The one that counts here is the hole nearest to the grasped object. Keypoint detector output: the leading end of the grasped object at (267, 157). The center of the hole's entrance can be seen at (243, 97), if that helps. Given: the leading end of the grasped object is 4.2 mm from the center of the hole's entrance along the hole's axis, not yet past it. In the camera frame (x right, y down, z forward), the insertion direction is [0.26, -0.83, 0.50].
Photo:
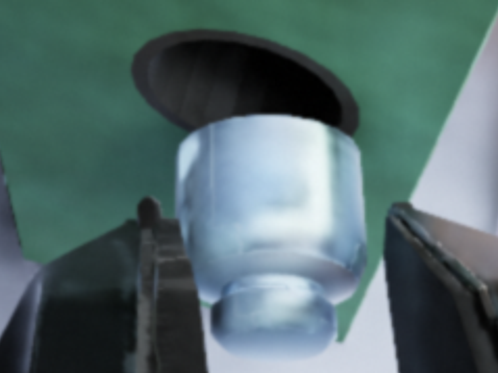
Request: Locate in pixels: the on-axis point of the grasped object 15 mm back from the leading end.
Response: (273, 308)
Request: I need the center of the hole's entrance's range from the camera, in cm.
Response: 11.1 cm
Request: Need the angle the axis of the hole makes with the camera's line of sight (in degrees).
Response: 60°
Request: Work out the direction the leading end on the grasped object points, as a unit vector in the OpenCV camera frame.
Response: [0.01, -0.85, 0.53]
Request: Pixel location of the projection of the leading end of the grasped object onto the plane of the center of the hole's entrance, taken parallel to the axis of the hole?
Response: (277, 120)
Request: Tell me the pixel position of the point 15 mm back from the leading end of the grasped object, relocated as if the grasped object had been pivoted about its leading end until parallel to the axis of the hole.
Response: (230, 304)
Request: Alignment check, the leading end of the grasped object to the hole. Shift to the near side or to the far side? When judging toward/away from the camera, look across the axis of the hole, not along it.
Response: near side
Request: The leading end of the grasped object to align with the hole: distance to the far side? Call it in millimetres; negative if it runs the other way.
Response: -2.5
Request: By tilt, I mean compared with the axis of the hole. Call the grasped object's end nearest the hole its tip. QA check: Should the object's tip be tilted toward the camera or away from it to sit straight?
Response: The tip should be tilted 2° toward the camera.
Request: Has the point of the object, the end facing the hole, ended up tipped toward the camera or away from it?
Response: Away from it
